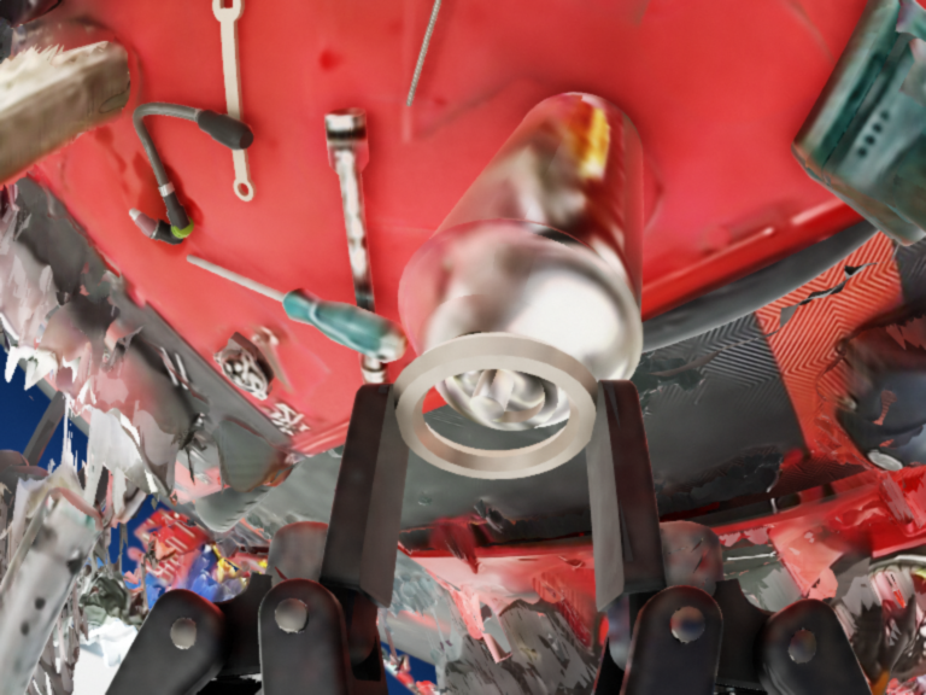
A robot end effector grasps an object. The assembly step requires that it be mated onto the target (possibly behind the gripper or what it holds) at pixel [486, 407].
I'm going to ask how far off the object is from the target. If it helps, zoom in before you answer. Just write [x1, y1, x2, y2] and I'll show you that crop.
[350, 230, 640, 520]
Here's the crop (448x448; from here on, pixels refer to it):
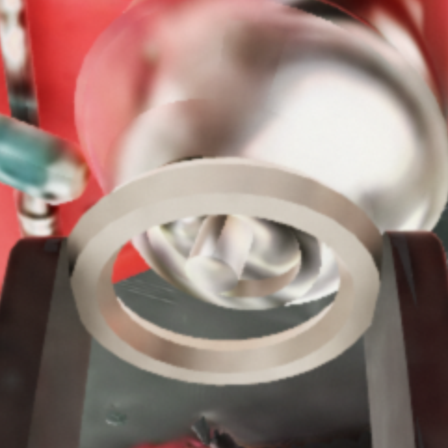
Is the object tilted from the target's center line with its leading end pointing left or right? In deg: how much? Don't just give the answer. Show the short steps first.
Leading end at (225, 270)
10 mm back along its center line: (224, 334)
If it were straight, that would be at (203, 332)
The difference has a component of 21.1 px right
At about 8.39 px/mm, that's 21.1 / 8.39 = 2.5 mm
Its tail end leans asin(2.5 / 10) = 14° that way, so its leading end points left
Final answer: Left, 14 degrees
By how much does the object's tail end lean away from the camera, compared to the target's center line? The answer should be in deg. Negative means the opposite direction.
-4
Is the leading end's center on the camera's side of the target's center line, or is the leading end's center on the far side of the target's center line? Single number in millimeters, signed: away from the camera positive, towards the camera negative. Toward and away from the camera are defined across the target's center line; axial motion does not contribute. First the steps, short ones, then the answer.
Leading end at (225, 270), target at (211, 274)
Gap along the axis ≈ 6.4 mm
Pushed straight on, it lands at (238, 234)
Its miss has a component of 46.7 px towards the camera
Scale that way ≈ 4.55 px/mm
Offset = 46.7 / 4.55 = 10.3 mm
Final answer: -10.3
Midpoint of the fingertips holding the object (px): (225, 267)
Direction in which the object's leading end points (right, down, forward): [0.06, -0.68, 0.73]
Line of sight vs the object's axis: 50 degrees
